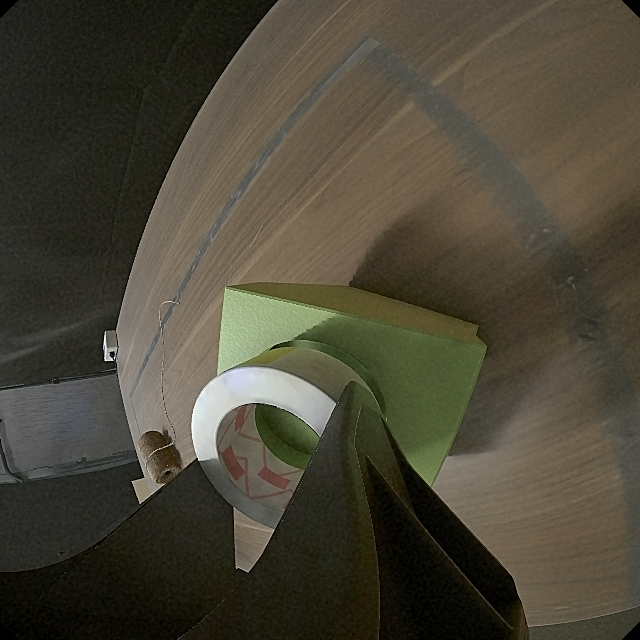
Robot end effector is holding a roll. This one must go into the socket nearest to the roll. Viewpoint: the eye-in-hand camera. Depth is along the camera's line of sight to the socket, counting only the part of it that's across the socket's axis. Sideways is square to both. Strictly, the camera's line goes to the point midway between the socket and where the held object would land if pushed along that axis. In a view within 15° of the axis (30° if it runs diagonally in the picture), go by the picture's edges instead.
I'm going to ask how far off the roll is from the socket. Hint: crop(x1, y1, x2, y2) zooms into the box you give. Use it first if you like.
crop(190, 320, 460, 590)
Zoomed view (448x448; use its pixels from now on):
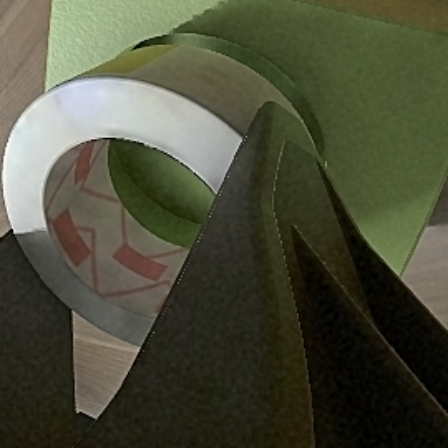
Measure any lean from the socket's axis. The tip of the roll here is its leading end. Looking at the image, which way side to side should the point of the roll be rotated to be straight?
Left
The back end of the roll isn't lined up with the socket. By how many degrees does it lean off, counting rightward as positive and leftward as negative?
-4°
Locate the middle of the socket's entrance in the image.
[195, 158]
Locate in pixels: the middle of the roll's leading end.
[184, 177]
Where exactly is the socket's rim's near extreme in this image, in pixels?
[260, 54]
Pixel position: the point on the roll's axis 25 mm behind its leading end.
[139, 229]
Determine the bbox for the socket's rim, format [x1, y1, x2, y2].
[81, 33, 326, 260]
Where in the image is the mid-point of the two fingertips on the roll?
[142, 177]
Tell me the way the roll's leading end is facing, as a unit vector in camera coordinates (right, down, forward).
[0.31, -0.12, 0.94]
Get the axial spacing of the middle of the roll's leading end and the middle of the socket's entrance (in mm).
10.0 mm
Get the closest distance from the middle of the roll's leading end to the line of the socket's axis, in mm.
0.2 mm
